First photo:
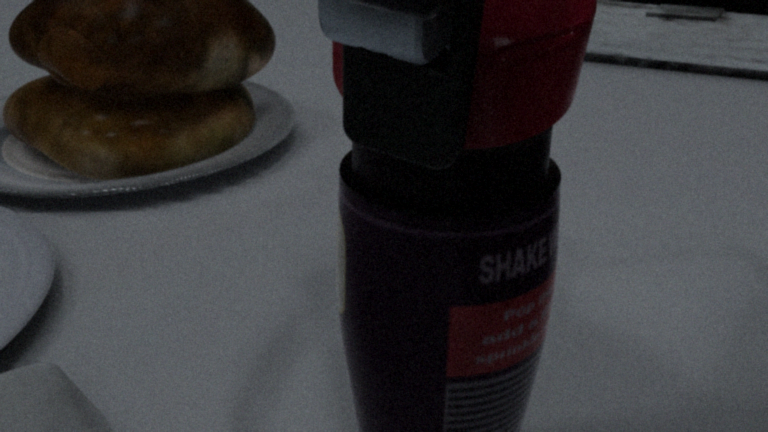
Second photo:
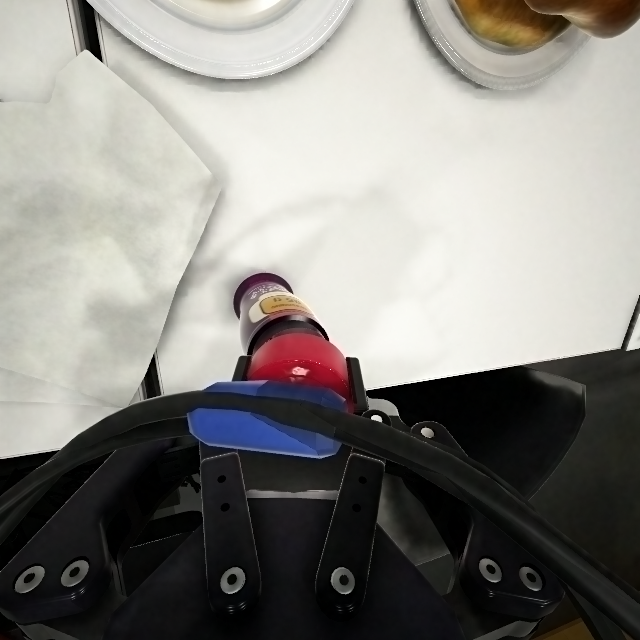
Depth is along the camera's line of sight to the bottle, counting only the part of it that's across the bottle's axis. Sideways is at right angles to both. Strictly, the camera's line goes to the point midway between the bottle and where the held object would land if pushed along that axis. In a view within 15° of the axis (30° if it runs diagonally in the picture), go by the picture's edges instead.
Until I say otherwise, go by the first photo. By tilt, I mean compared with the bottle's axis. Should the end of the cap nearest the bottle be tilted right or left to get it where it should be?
right
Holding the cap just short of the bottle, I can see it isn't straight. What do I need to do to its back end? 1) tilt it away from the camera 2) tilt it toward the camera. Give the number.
1
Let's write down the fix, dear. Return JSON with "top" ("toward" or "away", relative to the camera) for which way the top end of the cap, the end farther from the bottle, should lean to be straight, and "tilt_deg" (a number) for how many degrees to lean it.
{"top": "away", "tilt_deg": 18}
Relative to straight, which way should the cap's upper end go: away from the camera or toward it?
Its upper end should go away from the camera.
